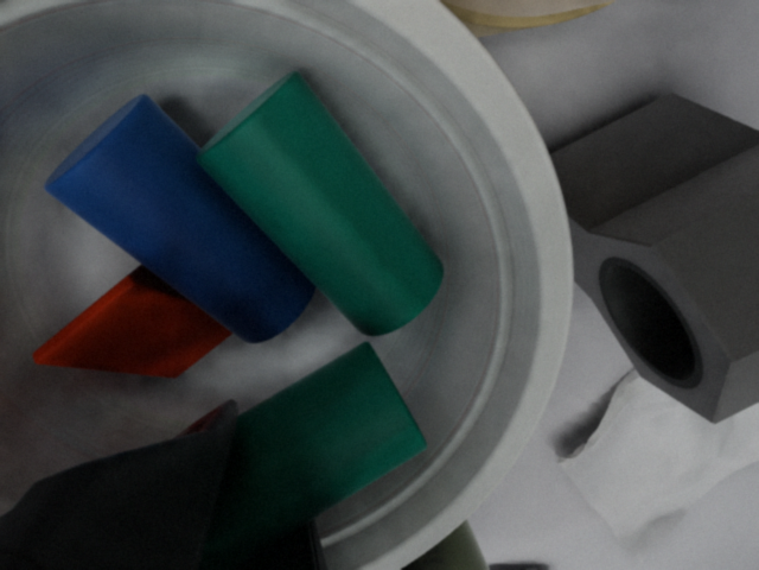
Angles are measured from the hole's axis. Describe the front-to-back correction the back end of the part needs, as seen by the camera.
Leaning away from the camera
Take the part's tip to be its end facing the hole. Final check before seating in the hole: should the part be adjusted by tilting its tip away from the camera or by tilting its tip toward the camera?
It should be adjusted by tilting its tip 5° toward the camera.
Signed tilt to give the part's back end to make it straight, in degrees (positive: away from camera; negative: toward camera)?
+5°
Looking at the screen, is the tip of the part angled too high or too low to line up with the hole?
Too high
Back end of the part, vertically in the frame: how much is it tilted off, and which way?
4°, down
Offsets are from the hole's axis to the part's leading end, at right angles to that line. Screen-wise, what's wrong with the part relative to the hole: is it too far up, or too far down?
It's too far up on the screen.
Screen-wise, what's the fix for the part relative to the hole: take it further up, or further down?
Take it further down on the screen.
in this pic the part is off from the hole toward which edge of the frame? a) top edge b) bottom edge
a
